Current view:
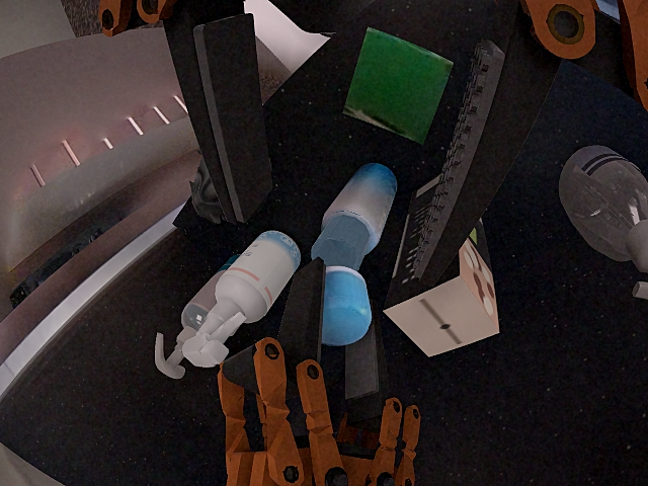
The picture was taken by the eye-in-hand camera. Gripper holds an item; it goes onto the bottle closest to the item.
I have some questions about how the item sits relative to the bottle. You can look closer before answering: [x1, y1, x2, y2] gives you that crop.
[260, 240, 400, 380]
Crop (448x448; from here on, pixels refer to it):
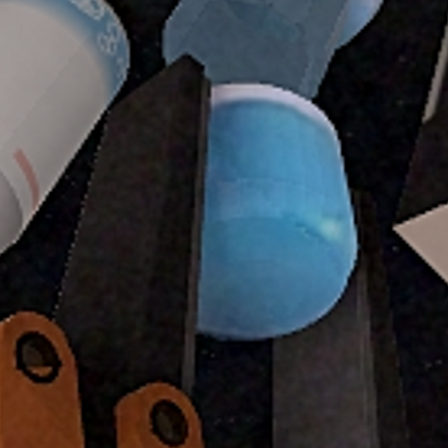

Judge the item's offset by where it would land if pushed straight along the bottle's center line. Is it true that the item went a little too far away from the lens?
Yes

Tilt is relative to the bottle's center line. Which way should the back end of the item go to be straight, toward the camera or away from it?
Away from the camera, by 9°.

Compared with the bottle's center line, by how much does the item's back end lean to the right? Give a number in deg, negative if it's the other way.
20

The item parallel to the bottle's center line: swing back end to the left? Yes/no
Yes

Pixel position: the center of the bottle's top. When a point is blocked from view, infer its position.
[238, 61]

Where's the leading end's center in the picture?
[239, 162]

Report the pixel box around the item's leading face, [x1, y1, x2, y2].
[139, 83, 339, 230]

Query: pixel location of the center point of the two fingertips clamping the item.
[246, 160]

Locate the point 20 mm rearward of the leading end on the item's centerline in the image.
[245, 239]

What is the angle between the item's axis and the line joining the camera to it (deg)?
43 degrees

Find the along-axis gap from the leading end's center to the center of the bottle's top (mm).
15.3 mm

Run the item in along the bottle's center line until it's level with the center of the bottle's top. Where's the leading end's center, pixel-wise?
[264, 112]
